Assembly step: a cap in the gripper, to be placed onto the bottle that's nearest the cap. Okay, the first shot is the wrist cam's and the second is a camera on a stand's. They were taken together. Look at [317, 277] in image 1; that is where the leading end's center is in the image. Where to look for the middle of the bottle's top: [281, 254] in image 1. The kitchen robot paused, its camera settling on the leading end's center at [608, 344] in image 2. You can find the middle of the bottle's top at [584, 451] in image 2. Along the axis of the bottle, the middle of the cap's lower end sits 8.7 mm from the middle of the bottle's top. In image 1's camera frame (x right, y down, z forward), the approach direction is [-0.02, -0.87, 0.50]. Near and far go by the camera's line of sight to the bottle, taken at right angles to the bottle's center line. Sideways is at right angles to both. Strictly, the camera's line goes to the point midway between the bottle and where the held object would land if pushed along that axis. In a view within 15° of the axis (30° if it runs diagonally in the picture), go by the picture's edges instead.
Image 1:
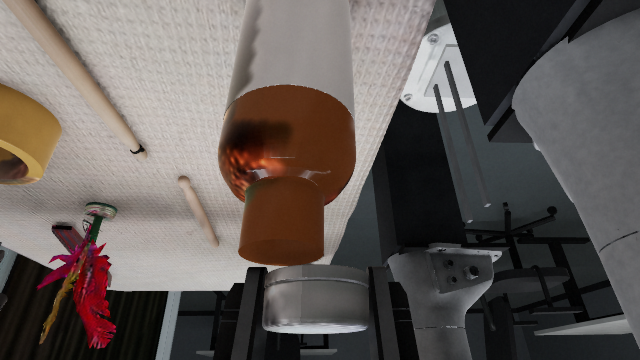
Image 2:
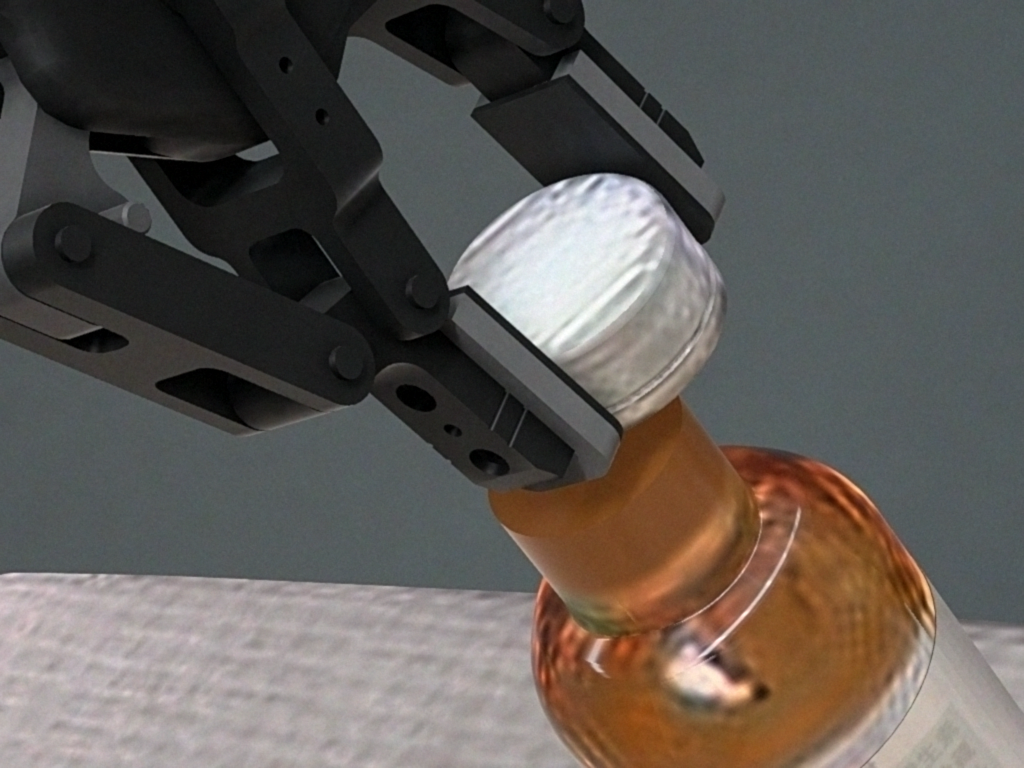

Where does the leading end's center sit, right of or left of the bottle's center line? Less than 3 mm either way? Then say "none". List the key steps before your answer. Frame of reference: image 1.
Leading end at [317, 277], bottle at [281, 254]
Gap along the axis ≈ 8.7 mm
Pushed straight on, it lands at [316, 255]
Its miss has a component of 35.3 px right
Scale that way ≈ 2.47 px/mm
Offset = 35.3 / 2.47 = 14.3 mm
So: right
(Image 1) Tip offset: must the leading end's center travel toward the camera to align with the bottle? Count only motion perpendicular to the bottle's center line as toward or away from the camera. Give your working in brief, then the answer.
Image 1: leading end at [317, 277], bottle at [281, 254]
Image 2: leading end at [608, 344], bottle at [584, 451]
Let g be the gap along the axis, d the offset away from image 1's camera, and s the offset to the right in image 1
s ≈ 14.3 mm
In image 1 it looks 8.8 mm out along the axis: 0.95 g + 0.3 d - 0.02 s = 8.8
In image 2 it looks 10.9 mm out along the axis: 0.79 g - 0.49 d + 0.37 s = 10.9
Solving: g = 8.7 mm, d = 2.6 mm
So: yes
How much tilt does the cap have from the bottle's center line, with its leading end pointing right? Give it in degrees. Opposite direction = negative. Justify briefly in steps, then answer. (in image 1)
Leading end at [317, 277]
10 mm back along its center line: [317, 303]
If it were straight, that would be at [317, 303]
The difference has a component of 0.3 px left
At about 2.61 px/mm, that's 0.3 / 2.61 = 0.1 mm
Its tail end leans asin(0.1 / 10) = 1° that way, so its leading end points right
So: 1
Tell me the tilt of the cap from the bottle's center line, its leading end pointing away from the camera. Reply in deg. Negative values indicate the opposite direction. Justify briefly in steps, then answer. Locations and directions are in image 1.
Leading end at [317, 277]
10 mm back along its center line: [317, 303]
If it were straight, that would be at [317, 303]
The difference has a component of 0.1 px away from the camera
At about 0.5 px/mm, that's 0.1 / 0.5 = 0.2 mm
Its tail end leans asin(0.2 / 10) = 1° that way, so its leading end points toward the camera
So: -1
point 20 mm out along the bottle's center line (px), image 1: [279, 306]
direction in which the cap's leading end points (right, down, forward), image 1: [0.00, -0.88, 0.48]
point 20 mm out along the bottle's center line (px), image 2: [522, 367]
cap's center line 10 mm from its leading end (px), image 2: [579, 302]
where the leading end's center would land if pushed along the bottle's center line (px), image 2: [634, 380]
